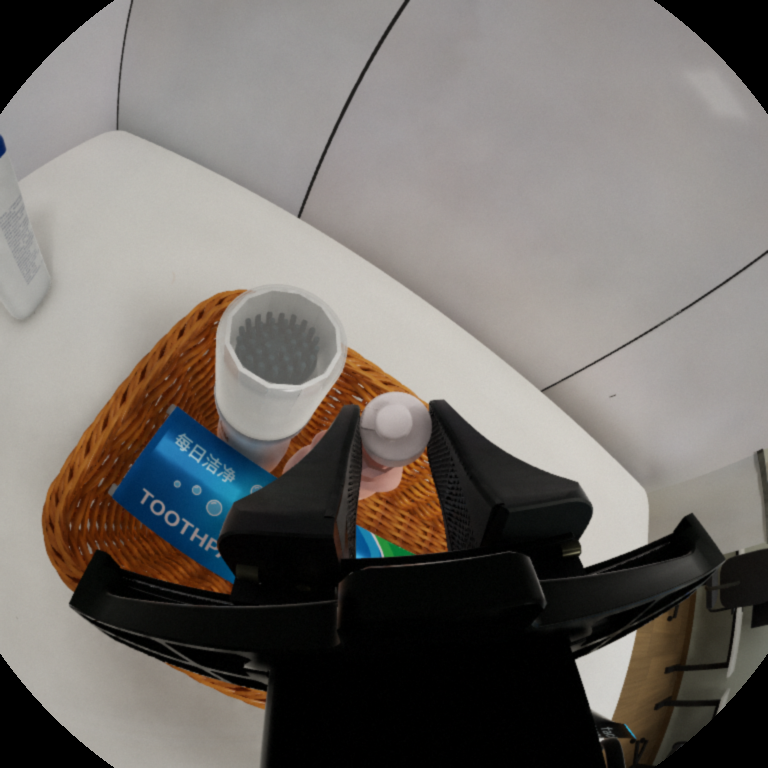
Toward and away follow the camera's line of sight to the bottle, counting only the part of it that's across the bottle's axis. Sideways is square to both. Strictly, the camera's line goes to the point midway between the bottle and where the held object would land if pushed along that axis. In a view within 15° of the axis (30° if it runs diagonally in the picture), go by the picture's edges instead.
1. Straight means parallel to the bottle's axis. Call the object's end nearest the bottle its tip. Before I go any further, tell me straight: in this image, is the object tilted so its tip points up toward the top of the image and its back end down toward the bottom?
No
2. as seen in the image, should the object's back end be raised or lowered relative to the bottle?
it should be lowered.
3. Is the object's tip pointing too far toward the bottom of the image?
Yes
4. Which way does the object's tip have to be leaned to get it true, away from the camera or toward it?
Toward
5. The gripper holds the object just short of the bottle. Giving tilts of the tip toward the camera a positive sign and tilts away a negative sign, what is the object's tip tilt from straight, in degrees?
-24°
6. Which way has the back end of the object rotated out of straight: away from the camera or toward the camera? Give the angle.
Toward the camera, 24°
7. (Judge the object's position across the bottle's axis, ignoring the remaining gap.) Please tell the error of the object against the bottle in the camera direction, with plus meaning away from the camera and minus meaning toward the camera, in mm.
+2 mm
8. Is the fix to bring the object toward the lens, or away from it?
Toward the lens, 2 mm.
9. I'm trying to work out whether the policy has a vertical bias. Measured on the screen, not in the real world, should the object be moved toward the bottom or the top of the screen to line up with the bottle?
Bottom
